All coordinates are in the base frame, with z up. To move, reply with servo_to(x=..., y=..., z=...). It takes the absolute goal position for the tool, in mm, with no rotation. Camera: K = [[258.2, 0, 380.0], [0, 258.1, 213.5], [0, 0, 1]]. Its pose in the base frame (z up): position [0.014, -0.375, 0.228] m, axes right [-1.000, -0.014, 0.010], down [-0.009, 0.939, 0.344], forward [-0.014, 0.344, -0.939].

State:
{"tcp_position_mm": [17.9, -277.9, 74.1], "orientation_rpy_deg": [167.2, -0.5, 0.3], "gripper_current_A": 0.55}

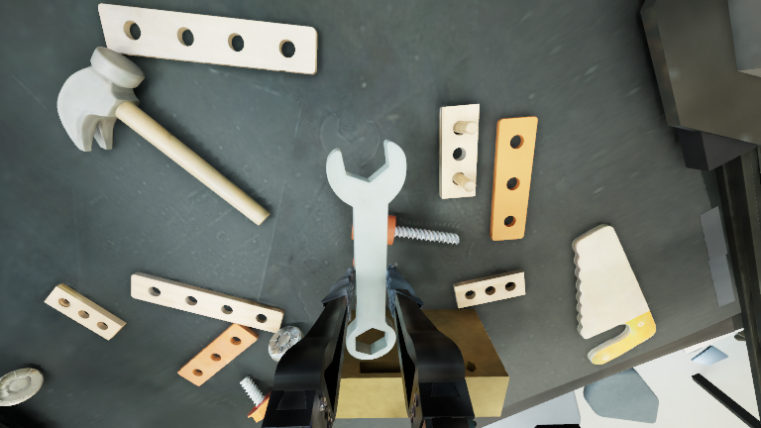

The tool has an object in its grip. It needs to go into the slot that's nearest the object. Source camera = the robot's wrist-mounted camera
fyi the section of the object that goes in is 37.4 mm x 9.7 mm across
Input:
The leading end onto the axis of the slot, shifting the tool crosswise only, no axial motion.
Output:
servo_to(x=8.9, y=-278.0, z=68.9)
